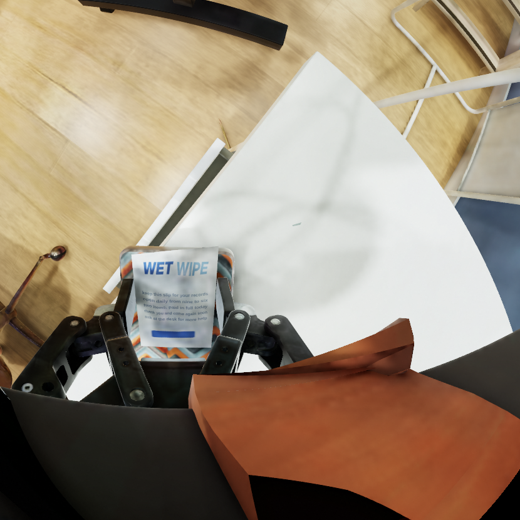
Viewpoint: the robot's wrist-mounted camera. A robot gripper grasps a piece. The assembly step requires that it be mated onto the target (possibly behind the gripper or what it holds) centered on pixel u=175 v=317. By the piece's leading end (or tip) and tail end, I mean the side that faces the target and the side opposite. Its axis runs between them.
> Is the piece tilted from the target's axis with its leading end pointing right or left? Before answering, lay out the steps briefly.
Leading end at (175, 303)
10 mm back along its center line: (174, 313)
If it were straight, that would be at (173, 310)
The difference has a component of 1.5 px right
At about 1.53 px/mm, that's 1.5 / 1.53 = 1.0 mm
Its tail end leans asin(1.0 / 10) = 6° that way, so its leading end points left
Final answer: Left
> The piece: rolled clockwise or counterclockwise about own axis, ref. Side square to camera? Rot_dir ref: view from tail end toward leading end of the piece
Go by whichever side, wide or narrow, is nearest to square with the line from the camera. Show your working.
Across its leading end, its midline runs from (136, 302) to (214, 303)
Square to the camera, that would run from (136, 299) to (214, 306)
So it's rolled about 5° counterclockwise
Final answer: Counterclockwise
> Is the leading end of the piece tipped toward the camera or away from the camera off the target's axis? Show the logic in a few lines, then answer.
If it were straight, the piece would be seen about 29° from end-on
It's seen about 38° from end-on
Its tail end leans 38 - 29 = 9° away from the camera, so its leading end points toward the camera
Final answer: Toward
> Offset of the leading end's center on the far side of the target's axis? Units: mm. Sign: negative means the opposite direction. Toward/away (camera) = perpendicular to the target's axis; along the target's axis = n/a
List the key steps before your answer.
Leading end at (175, 303), target at (175, 317)
Gap along the axis ≈ 10.1 mm
Pushed straight on, it lands at (177, 297)
Its miss has a component of 19.9 px toward the camera
Scale that way ≈ 1.19 px/mm
Offset = 19.9 / 1.19 = 16.7 mm
Final answer: -16.7
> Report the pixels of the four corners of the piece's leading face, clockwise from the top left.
(130, 248), (218, 249), (211, 347), (140, 345)
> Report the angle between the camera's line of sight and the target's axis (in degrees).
31°
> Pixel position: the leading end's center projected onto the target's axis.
(173, 324)
